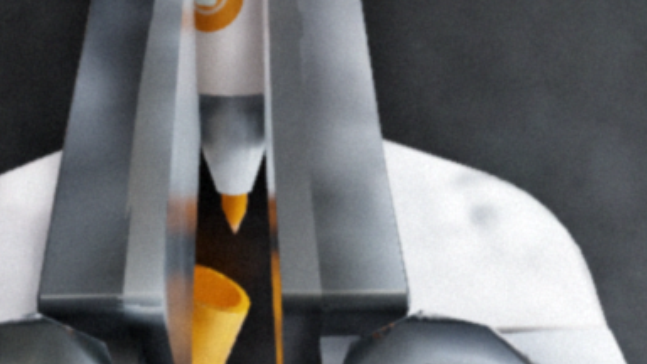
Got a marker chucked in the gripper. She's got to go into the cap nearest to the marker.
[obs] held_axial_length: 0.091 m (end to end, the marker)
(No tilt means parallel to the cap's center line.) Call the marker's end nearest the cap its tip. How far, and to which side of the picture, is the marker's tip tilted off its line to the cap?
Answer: 23° to the right
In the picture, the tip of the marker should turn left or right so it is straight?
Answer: left
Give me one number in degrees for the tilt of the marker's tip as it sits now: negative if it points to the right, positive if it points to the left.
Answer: -23°
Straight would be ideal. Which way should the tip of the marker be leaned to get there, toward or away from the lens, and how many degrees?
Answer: Toward the lens, 4°
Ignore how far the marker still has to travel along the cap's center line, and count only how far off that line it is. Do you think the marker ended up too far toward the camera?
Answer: Yes
